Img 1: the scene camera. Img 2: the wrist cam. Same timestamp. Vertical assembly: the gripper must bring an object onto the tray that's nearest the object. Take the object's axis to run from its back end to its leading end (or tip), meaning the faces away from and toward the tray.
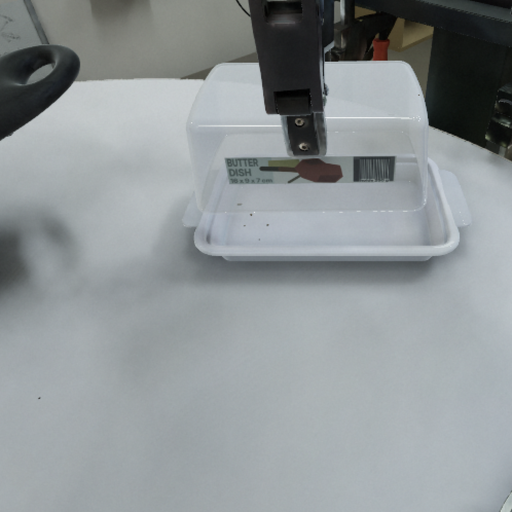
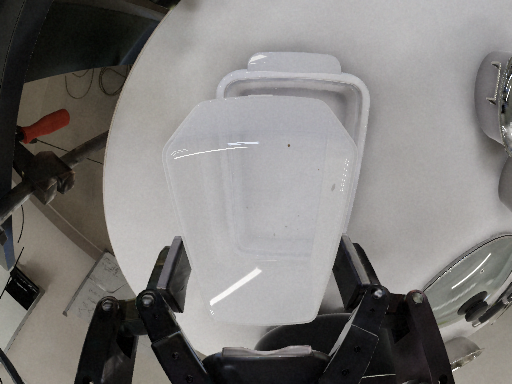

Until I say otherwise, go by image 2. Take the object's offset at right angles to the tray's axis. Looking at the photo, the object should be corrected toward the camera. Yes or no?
Yes
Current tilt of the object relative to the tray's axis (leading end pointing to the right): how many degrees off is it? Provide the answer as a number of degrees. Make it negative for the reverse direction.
-4
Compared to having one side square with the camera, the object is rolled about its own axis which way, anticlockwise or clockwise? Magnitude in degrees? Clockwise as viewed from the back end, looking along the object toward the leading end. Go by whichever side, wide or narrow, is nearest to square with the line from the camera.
2° anticlockwise
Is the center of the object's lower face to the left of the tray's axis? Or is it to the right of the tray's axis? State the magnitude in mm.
20.0 mm left
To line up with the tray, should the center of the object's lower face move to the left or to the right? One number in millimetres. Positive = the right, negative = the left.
20.0
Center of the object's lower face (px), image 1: [314, 168]
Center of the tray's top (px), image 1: [328, 195]
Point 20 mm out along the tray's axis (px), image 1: [327, 170]
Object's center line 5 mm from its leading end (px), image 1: [313, 162]
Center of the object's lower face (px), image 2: [262, 201]
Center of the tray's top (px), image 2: [291, 184]
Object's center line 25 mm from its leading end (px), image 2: [262, 223]
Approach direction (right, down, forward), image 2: [0.10, -0.50, 0.86]
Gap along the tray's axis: 7.5 mm
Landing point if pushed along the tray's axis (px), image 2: [263, 195]
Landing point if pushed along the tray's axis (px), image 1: [314, 176]
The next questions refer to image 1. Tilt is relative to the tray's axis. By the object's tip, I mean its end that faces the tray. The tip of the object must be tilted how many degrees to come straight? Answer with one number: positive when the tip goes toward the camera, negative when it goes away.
+4°
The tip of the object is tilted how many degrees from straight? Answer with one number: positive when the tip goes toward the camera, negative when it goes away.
-4°
